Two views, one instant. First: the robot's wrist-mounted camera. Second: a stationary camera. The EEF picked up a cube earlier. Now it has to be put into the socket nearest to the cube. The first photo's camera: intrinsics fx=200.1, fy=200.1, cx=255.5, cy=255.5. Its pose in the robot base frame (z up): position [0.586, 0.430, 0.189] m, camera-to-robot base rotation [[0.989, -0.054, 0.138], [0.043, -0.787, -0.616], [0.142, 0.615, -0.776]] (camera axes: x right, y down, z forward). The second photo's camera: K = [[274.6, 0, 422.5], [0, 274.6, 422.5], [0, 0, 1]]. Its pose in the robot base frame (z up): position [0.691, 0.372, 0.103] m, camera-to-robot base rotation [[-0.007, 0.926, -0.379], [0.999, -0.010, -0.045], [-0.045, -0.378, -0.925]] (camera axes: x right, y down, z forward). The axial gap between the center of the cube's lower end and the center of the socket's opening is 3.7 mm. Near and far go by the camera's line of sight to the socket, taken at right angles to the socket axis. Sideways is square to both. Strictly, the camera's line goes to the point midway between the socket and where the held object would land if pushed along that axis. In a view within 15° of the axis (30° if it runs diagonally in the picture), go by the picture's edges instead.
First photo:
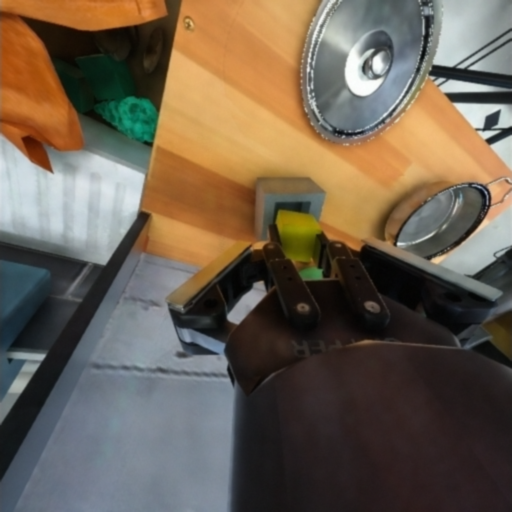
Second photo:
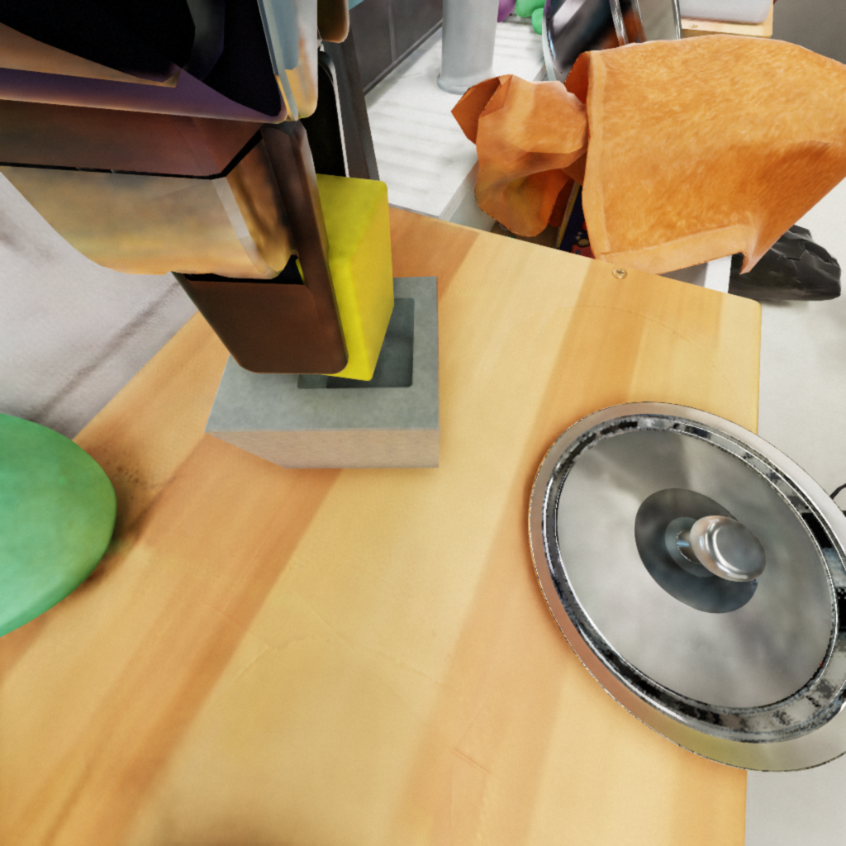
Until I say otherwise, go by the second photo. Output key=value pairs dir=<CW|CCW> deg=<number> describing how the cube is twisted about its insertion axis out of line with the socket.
dir=CW deg=8

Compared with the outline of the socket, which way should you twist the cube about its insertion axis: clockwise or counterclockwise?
Twist it counterclockwise.

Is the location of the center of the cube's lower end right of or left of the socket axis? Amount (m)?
left, 0.006 m

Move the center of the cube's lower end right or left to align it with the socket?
right
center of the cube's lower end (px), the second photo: [331, 333]
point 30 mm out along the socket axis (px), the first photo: [301, 237]
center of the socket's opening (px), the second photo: [359, 340]
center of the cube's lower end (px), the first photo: [291, 227]
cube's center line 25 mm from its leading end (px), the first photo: [296, 241]
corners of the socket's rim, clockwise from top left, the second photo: [314, 300], [414, 297], [412, 387], [296, 389]
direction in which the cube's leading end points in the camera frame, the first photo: [-0.01, -0.55, 0.84]
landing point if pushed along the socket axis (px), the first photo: [290, 225]
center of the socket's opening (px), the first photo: [290, 218]

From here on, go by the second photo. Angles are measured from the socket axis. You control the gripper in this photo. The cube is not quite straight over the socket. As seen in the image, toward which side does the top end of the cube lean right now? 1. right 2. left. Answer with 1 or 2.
1
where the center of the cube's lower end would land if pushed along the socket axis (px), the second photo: [335, 342]

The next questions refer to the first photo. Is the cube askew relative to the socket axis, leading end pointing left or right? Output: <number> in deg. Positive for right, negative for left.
4

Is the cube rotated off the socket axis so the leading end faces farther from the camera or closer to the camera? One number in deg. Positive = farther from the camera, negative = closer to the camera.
8

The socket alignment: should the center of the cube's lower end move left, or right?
right
